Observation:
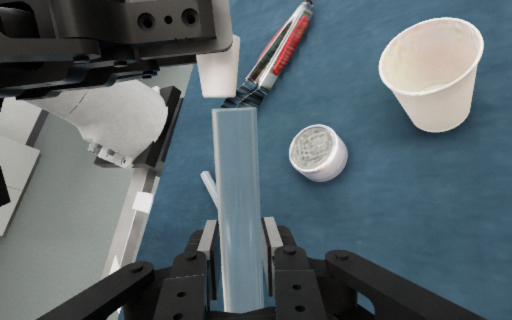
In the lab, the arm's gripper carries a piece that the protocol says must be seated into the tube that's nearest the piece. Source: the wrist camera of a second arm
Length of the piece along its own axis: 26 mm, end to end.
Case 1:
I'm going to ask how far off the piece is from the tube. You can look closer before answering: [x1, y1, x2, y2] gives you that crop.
[160, 30, 270, 140]
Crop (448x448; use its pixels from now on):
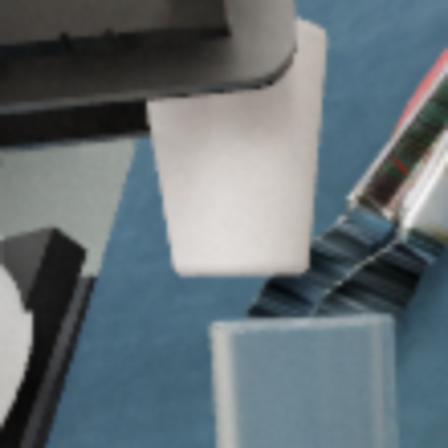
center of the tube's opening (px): (301, 318)
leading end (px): (241, 274)
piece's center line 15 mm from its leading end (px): (236, 137)
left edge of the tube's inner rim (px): (219, 321)
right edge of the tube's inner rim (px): (382, 315)
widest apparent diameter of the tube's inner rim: 162 px
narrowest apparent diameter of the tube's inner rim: 2 px
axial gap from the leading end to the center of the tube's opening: 5.2 mm
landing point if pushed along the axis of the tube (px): (244, 320)
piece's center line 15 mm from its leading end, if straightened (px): (234, 137)
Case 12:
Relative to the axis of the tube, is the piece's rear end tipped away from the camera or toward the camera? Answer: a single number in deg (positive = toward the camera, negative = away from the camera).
1
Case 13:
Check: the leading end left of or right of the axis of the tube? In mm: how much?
left, 6.5 mm
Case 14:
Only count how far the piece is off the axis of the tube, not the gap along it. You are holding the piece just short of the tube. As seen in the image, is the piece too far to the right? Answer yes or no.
No
